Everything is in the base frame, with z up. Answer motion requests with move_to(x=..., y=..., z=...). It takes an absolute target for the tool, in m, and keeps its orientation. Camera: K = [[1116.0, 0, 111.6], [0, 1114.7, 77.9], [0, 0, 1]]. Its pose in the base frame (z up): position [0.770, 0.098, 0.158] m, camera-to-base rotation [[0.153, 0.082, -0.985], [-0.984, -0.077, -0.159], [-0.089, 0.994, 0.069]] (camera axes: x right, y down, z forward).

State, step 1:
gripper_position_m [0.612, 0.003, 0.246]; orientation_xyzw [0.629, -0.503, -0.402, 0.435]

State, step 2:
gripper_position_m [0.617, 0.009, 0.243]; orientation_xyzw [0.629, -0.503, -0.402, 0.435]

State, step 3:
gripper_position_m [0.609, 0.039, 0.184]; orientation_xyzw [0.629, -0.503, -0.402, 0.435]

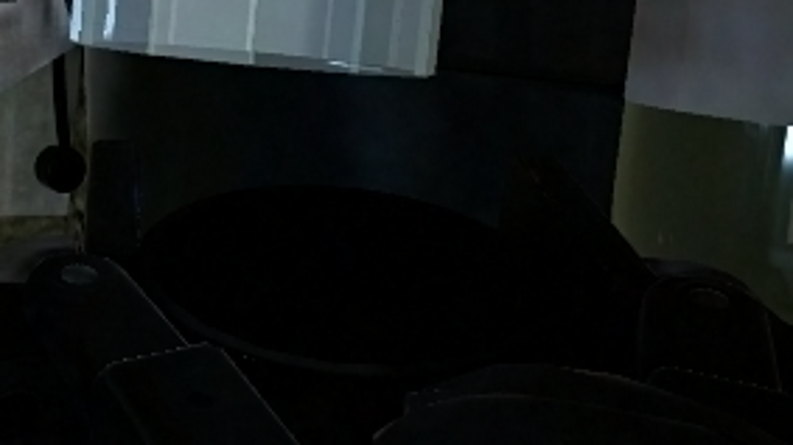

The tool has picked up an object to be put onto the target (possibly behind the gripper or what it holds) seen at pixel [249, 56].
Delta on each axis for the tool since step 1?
[-0.003, 0.036, -0.062]
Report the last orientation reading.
[0.629, -0.503, -0.402, 0.435]
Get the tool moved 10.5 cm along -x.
move_to(x=0.504, y=0.039, z=0.184)
